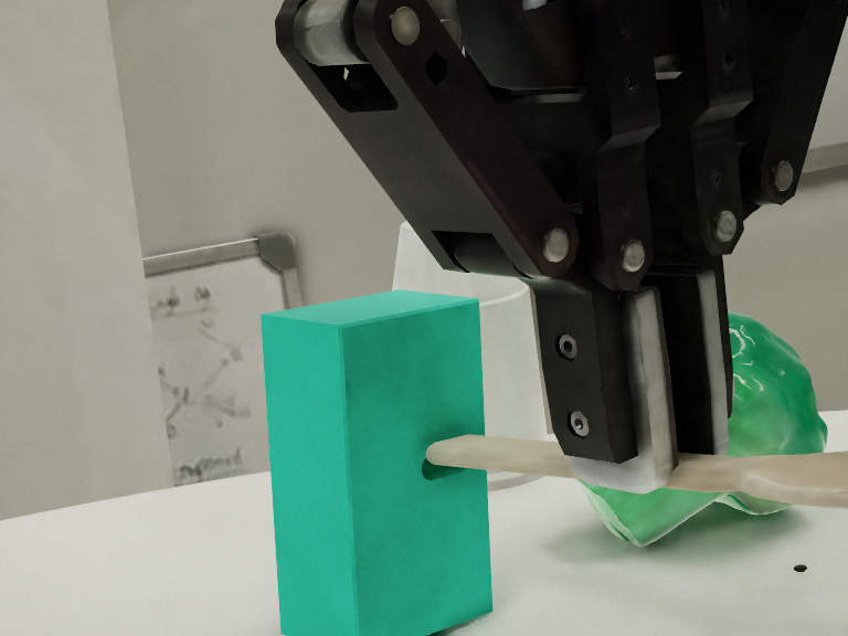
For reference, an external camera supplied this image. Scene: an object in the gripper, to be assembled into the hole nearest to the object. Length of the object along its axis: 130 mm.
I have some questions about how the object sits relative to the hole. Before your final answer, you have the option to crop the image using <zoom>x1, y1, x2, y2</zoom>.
<zoom>340, 290, 610, 560</zoom>
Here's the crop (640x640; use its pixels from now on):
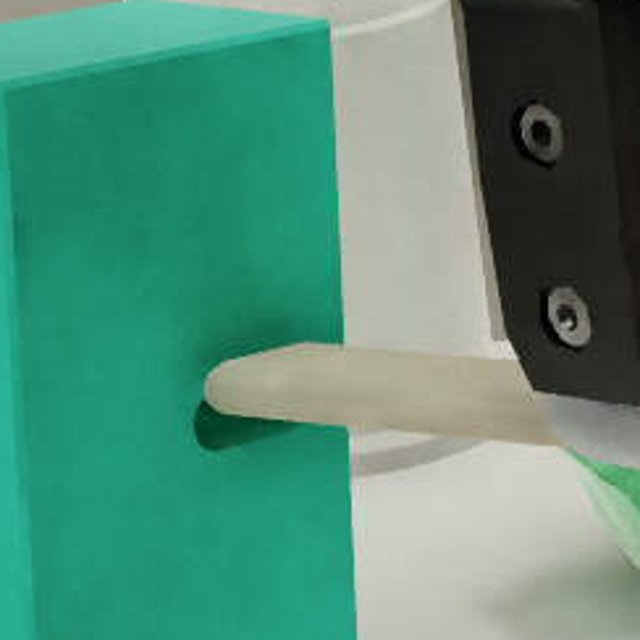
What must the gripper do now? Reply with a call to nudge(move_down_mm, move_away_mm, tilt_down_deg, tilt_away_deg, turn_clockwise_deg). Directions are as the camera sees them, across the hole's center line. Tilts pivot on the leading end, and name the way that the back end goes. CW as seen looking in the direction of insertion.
nudge(3.0, 2.4, 5, 4, 0)
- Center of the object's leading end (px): [258, 377]
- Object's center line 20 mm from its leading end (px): [414, 389]
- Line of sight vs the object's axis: 41.1 degrees
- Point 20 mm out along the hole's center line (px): [415, 444]
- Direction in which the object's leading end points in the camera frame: [-0.65, 0.00, 0.76]
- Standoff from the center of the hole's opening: 2.1 mm
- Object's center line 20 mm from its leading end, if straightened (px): [421, 410]
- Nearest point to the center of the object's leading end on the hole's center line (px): [270, 414]
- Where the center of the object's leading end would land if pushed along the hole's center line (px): [242, 374]
